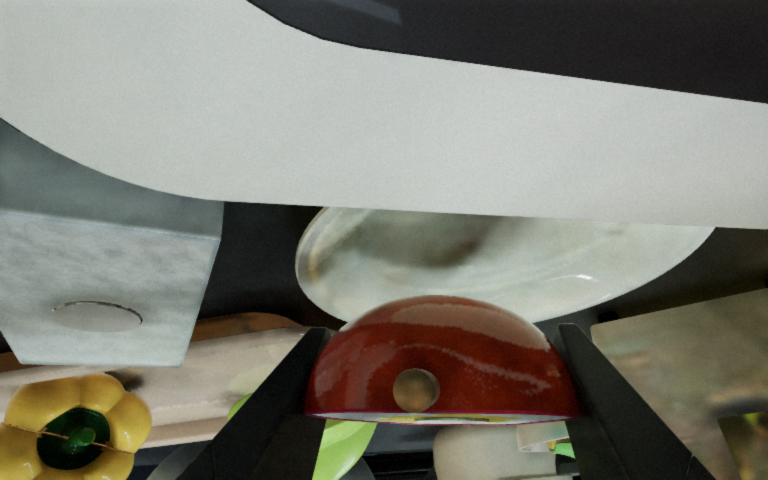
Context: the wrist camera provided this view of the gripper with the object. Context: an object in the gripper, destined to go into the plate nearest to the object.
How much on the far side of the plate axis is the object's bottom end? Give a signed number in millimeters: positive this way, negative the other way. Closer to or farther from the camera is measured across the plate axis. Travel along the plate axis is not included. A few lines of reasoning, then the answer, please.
Leading end at (438,301), plate at (498,267)
Gap along the axis ≈ 8.9 mm
Pushed straight in, it lands at (433,267)
Its miss has a component of 11.4 px towards the camera
Scale that way ≈ 1.72 px/mm
Offset = 11.4 / 1.72 = 6.6 mm
Answer: -6.6
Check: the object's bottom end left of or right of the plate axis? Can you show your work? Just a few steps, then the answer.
Leading end at (438,301), plate at (498,267)
Gap along the axis ≈ 8.9 mm
Pushed straight in, it lands at (433,267)
Its miss has a component of 63.7 px left
Scale that way ≈ 4.1 px/mm
Offset = 63.7 / 4.1 = 15.5 mm
Answer: left
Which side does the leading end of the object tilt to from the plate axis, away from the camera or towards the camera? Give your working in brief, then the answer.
Leading end at (438,301)
20 mm back along its center line: (441,390)
If it were straight, that would be at (452,388)
The difference has a component of 1.8 px away from the camera
At about 1.07 px/mm, that's 1.8 / 1.07 = 1.7 mm
Its rear end leans asin(1.7 / 20) = 5° that way, so its leading end points towards the camera
Answer: towards
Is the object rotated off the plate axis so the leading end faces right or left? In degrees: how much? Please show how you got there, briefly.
Leading end at (438,301)
20 mm back along its center line: (441,390)
If it were straight, that would be at (452,388)
The difference has a component of 12.2 px left
At about 4.64 px/mm, that's 12.2 / 4.64 = 2.6 mm
Its rear end leans asin(2.6 / 20) = 7° that way, so its leading end points right
Answer: right, 7°
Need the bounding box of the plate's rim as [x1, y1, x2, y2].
[307, 140, 705, 331]
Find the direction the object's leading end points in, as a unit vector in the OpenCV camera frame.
[0.02, -0.92, 0.40]
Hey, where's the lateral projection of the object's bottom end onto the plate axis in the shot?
(505,299)
